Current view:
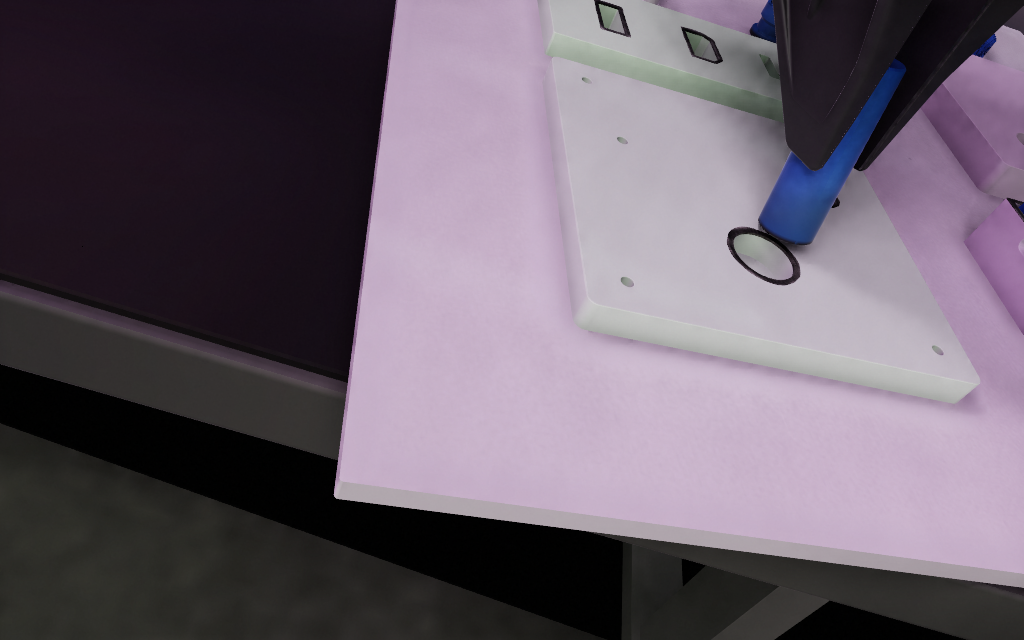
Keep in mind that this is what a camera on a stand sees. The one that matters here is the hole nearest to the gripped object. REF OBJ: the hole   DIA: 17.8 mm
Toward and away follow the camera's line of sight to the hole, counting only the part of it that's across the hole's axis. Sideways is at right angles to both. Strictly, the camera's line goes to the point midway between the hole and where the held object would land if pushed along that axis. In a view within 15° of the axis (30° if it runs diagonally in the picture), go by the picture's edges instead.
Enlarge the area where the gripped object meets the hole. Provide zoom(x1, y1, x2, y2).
zoom(680, 140, 850, 310)
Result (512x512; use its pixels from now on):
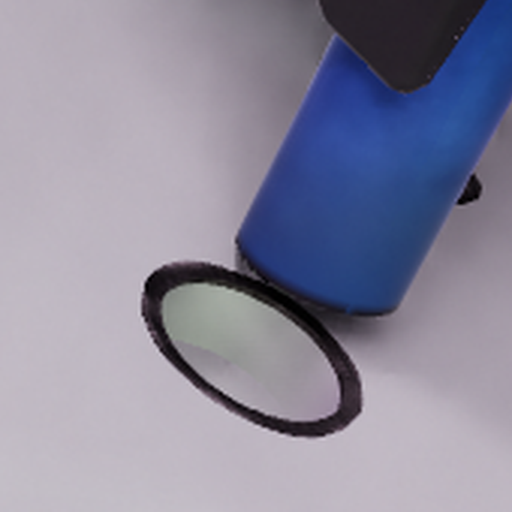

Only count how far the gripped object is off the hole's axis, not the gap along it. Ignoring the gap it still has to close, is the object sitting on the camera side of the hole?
No

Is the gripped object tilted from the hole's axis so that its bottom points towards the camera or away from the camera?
towards

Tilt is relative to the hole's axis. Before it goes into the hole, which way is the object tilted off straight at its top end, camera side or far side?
Far side
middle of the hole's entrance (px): [253, 348]
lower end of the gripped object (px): [315, 273]
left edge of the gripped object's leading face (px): [235, 235]
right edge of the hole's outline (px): [340, 406]
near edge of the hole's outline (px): [220, 391]
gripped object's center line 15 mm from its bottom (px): [389, 130]
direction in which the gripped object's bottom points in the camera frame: [-0.24, 0.78, 0.57]
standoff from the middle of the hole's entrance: 2.4 mm
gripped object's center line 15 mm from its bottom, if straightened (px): [409, 148]
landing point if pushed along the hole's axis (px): [301, 292]
